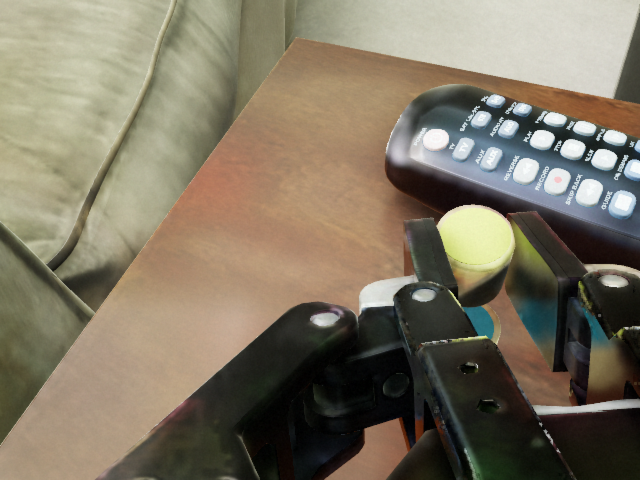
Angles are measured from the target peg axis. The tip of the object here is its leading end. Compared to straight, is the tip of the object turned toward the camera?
No

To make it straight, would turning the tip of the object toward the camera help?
Yes

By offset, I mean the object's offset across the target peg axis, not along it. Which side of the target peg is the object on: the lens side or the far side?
the far side

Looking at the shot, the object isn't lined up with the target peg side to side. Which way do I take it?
Right

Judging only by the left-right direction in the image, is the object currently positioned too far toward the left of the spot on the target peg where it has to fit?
Yes

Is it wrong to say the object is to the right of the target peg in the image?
Yes
